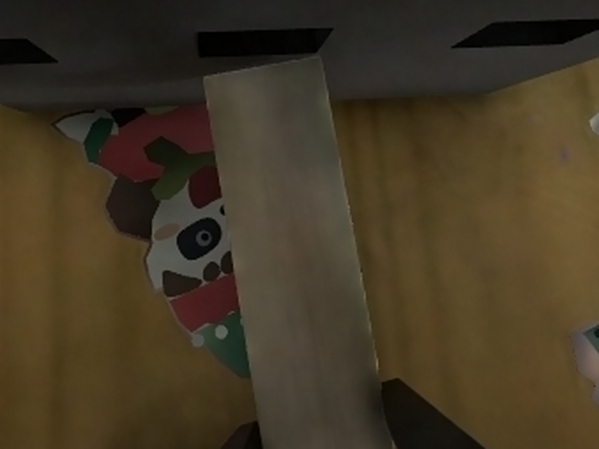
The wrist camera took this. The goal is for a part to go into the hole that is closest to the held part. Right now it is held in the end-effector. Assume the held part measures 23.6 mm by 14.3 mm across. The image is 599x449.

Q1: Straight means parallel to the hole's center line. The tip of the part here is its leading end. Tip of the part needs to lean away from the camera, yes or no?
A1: Yes

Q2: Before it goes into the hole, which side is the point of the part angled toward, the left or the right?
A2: It's angled toward the left.

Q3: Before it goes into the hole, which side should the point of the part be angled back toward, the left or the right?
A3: It should be angled back toward the right.

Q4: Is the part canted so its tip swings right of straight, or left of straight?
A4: Left
